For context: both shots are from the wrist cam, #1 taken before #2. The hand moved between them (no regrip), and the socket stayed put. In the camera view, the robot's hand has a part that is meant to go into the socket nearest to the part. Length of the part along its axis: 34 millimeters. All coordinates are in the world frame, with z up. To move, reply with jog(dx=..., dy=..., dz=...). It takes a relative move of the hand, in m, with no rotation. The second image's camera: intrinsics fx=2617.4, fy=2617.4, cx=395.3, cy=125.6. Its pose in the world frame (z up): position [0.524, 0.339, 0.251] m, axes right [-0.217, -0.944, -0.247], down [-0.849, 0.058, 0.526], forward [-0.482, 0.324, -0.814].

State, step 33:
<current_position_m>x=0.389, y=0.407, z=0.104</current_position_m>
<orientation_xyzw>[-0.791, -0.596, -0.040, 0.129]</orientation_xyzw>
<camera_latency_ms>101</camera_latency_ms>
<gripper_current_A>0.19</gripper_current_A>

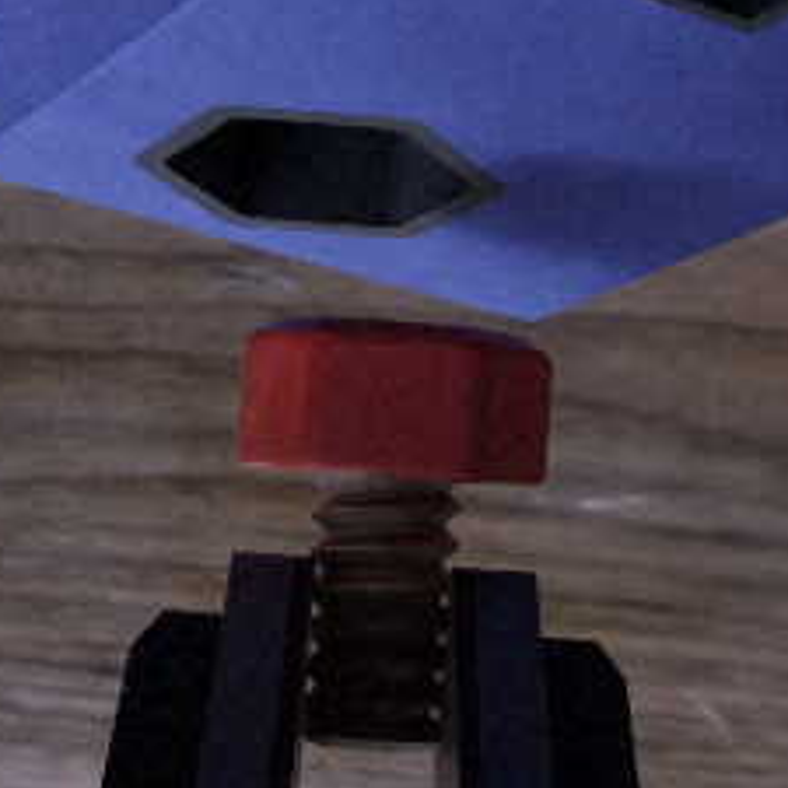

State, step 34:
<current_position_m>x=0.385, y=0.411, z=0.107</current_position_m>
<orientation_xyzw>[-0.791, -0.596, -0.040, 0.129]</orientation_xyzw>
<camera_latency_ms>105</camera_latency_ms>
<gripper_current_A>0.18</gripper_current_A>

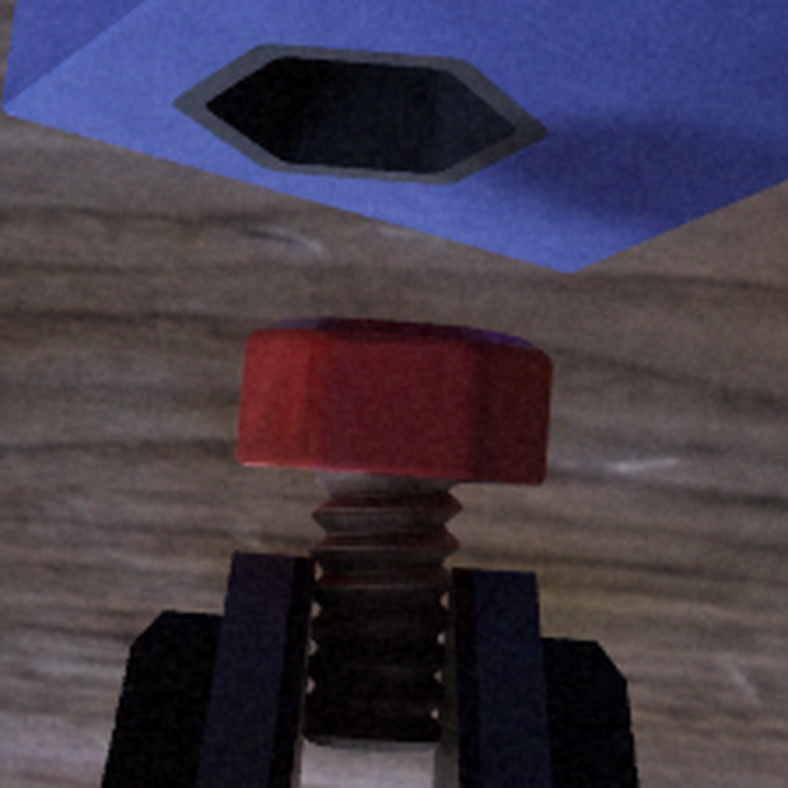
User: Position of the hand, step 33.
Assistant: x=0.389, y=0.407, z=0.104

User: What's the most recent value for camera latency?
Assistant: 105 ms

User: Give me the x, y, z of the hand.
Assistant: x=0.385, y=0.411, z=0.107
